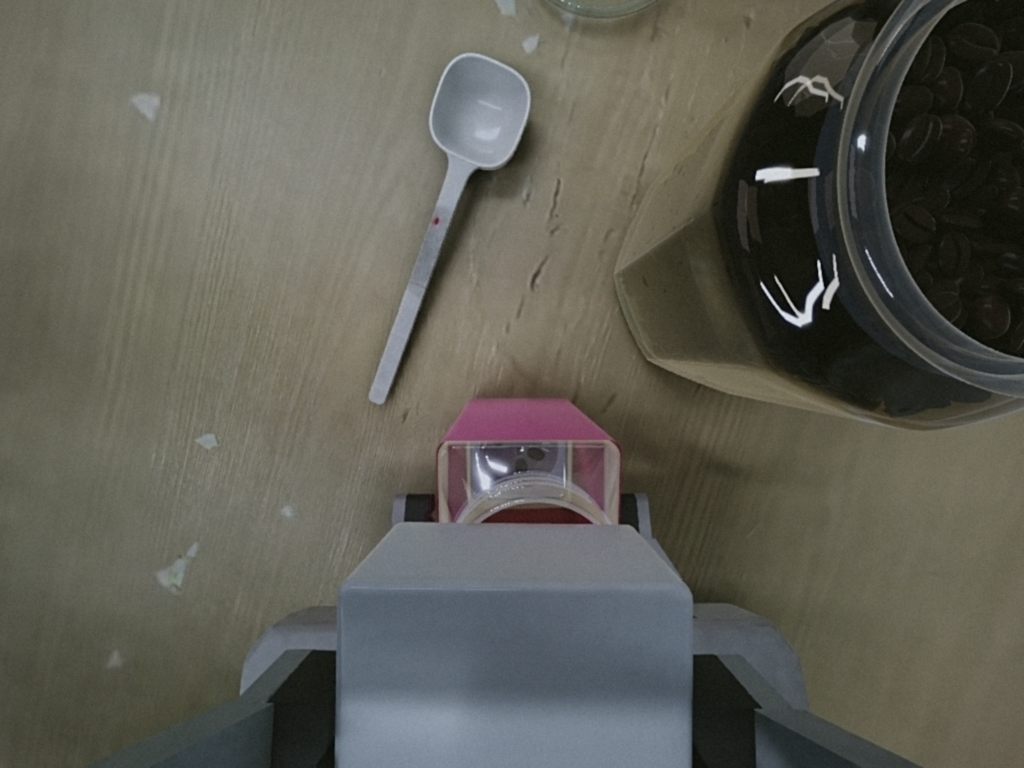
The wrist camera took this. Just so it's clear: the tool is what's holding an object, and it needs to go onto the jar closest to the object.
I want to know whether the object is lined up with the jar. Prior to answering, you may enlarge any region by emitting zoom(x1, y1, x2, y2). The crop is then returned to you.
zoom(290, 278, 780, 768)
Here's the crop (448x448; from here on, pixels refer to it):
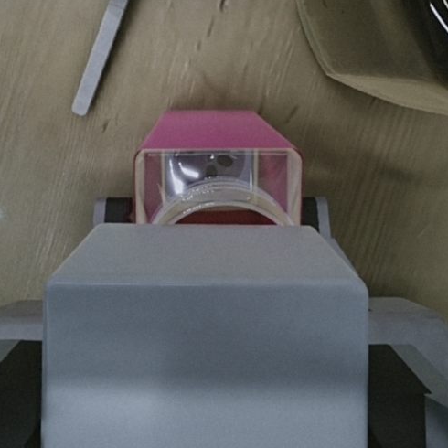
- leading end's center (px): (204,336)
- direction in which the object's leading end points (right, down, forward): [0.00, 0.01, 1.00]
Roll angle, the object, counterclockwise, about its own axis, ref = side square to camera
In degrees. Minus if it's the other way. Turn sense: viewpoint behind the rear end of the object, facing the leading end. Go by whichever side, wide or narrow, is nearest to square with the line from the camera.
-1
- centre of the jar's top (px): (224,283)
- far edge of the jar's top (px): (230,364)
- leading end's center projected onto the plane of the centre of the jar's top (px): (203,326)
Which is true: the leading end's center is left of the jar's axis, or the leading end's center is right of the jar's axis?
left
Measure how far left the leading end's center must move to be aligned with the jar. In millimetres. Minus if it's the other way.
-6.1
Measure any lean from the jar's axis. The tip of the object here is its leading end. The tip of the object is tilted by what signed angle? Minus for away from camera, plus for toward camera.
-6°
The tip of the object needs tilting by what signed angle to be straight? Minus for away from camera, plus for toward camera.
+6°
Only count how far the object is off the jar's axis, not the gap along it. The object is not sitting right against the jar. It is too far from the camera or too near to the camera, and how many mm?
Too far from the camera, by 11.2 mm.
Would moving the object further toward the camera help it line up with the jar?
Yes
